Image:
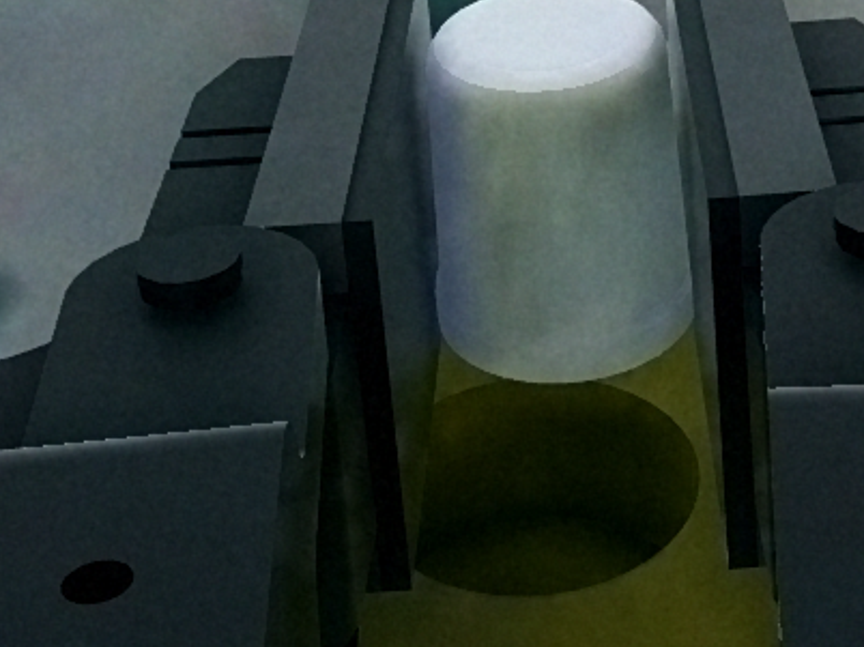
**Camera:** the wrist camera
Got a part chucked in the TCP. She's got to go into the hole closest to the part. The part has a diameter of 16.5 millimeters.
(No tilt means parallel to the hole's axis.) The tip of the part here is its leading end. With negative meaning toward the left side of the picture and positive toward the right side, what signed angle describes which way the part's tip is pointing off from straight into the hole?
+2°

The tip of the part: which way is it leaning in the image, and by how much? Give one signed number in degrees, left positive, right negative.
-2°

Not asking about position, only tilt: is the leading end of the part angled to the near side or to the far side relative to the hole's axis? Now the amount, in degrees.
Near side, 1°
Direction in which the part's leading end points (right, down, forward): [0.06, 0.92, 0.39]
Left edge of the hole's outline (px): (366, 490)
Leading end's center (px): (568, 306)
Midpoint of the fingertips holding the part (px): (555, 147)
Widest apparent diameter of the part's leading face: 260 px
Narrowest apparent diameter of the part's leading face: 149 px
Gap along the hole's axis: 11 mm
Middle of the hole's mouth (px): (533, 479)

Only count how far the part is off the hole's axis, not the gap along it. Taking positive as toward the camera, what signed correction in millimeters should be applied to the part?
+3 mm

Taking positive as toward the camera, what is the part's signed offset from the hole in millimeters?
-3 mm
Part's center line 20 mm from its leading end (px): (544, 28)

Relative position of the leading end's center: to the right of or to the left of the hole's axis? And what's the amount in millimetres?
Right, 3 mm
